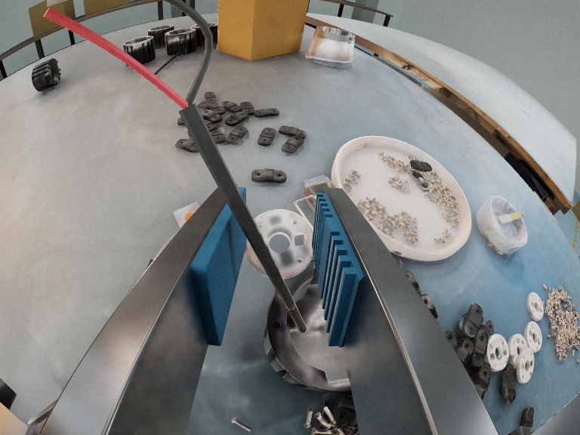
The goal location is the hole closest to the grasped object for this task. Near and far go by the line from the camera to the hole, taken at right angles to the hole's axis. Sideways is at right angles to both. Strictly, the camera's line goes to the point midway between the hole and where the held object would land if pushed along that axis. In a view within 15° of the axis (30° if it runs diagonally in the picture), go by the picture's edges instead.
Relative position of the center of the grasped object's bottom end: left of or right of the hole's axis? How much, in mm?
32.1 mm left
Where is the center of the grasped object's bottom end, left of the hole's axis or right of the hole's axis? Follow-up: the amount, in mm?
32.1 mm left
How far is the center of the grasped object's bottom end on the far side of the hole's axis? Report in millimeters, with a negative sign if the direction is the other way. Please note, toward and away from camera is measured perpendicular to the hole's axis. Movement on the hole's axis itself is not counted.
13.0
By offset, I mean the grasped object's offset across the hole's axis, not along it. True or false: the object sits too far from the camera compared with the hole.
True
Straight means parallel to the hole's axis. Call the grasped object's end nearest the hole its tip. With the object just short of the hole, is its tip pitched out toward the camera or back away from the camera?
Back away from the camera
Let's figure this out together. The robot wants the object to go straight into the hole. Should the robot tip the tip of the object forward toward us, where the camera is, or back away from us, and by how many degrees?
Forward toward us, 15 degrees.
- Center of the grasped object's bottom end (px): (279, 244)
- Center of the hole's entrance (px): (341, 320)
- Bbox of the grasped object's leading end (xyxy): [244, 211, 314, 279]
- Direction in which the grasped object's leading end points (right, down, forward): [-0.04, 0.37, 0.93]
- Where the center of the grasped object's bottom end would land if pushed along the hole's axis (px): (278, 250)
